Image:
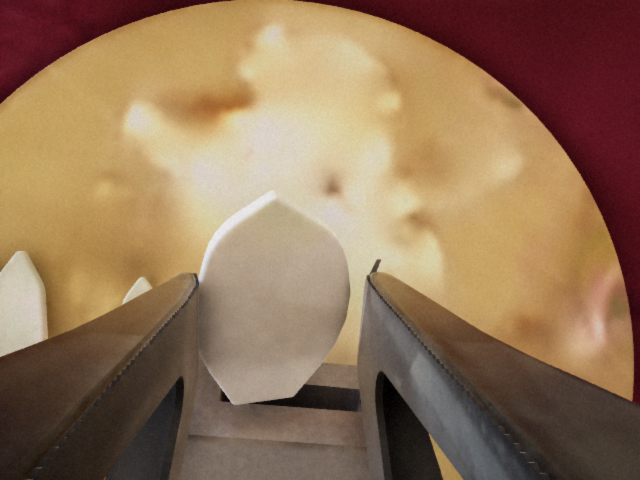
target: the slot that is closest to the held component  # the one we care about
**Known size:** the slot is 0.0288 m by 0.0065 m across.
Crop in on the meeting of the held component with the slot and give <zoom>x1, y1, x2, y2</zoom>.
<zoom>90, 120, 450, 480</zoom>
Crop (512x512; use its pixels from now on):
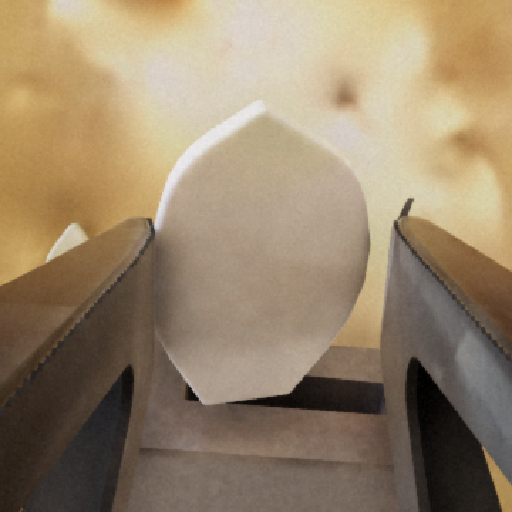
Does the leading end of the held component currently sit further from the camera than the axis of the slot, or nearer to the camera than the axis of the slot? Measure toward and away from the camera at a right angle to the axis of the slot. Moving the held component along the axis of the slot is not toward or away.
Nearer
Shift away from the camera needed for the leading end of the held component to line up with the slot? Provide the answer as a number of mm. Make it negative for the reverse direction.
5.9
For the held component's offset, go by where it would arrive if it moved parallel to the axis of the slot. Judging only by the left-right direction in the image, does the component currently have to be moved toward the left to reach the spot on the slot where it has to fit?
No
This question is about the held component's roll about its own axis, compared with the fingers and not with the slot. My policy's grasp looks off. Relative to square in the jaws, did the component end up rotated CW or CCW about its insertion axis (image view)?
CCW
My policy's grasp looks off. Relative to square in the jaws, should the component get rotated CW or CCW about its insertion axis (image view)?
CW
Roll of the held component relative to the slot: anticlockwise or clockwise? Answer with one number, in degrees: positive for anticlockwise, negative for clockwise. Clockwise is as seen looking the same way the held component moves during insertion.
10
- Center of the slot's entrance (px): (287,390)
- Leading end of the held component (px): (242,395)
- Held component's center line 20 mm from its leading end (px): (256,269)
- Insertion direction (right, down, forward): [-0.14, 0.87, 0.47]
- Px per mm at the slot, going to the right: 7.2
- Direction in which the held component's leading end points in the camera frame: [-0.13, 0.88, 0.46]
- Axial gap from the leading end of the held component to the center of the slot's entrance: 3.9 mm
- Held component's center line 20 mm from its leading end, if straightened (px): (257,270)
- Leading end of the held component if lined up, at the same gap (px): (290,369)
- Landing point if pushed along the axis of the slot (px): (240,417)
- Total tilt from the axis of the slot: 1°
